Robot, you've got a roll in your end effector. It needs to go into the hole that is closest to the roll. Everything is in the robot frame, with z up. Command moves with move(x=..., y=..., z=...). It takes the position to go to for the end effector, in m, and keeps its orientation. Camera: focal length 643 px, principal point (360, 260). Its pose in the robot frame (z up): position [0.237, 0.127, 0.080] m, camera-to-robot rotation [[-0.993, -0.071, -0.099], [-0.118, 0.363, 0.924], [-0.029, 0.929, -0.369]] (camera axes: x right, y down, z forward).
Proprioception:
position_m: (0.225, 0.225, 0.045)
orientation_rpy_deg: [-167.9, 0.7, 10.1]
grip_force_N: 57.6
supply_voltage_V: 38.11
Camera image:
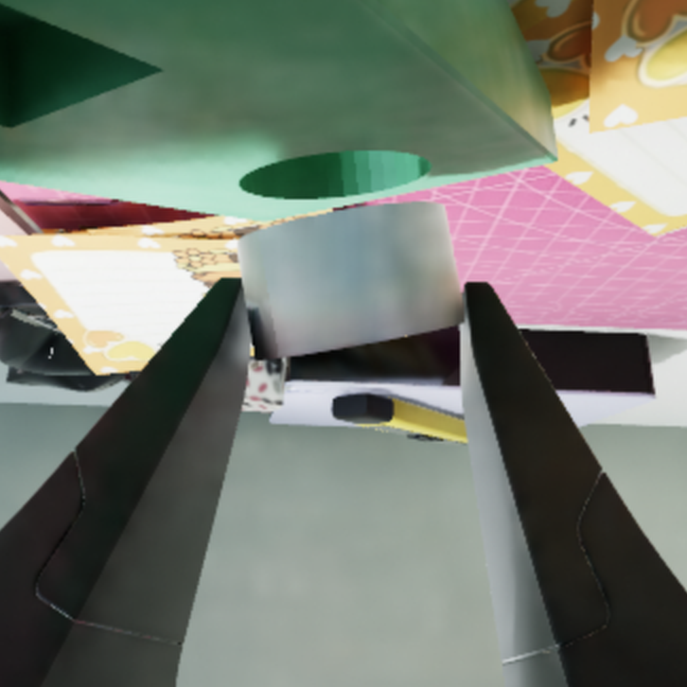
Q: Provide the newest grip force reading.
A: 57.6 N
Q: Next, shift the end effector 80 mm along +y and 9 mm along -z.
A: move(x=0.225, y=0.305, z=0.036)
